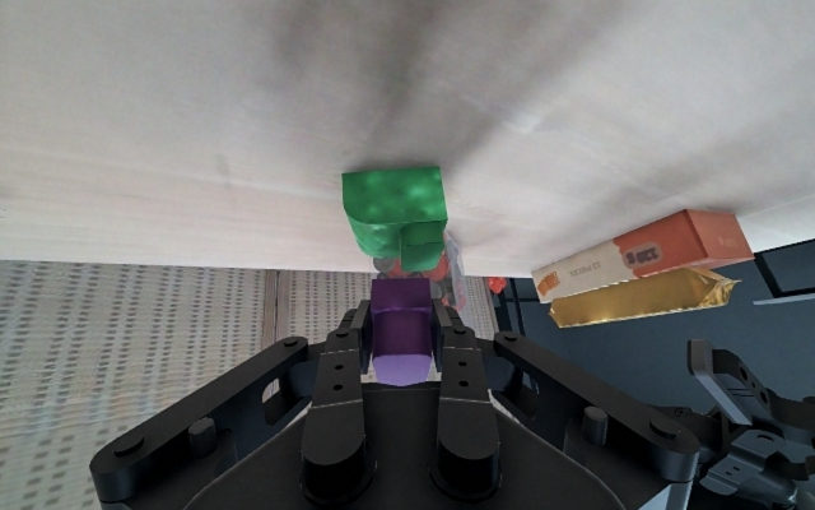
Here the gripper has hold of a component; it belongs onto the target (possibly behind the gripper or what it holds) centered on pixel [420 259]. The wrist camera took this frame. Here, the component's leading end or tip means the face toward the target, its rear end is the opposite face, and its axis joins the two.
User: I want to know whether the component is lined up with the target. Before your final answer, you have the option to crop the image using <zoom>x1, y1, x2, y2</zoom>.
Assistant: <zoom>270, 190, 510, 430</zoom>
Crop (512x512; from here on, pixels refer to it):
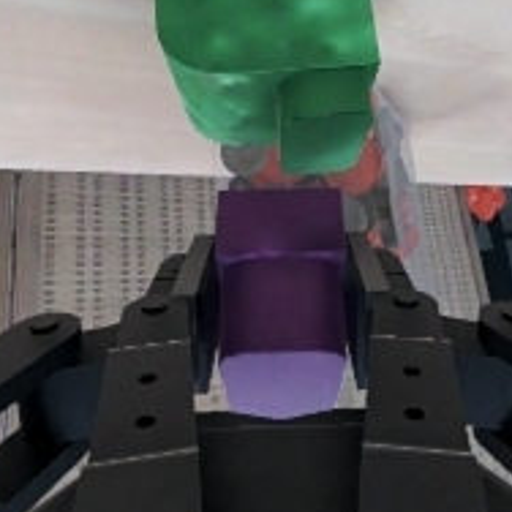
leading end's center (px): x=280, y=248
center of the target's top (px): x=322, y=148
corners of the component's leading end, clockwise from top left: x=217, y=189, x=341, y=186, x=327, y=292, x=234, y=294
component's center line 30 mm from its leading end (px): x=282, y=354
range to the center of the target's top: 19.3 cm
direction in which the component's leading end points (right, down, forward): [-0.03, -0.79, 0.61]
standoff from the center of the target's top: 31.9 mm
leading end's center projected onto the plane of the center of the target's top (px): x=270, y=143
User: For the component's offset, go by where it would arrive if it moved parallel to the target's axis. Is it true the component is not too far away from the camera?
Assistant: Yes
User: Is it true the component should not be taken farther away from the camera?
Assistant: No
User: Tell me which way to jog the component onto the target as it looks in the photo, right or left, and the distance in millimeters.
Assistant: Right, 15.9 millimeters
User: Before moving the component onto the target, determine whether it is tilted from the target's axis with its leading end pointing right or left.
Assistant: right
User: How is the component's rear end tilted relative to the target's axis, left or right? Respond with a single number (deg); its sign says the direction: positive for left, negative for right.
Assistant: +3
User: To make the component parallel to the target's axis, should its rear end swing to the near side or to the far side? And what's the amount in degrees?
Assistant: far side, 19°
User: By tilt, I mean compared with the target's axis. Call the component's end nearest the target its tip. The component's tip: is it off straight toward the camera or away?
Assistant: Away, by 19°.
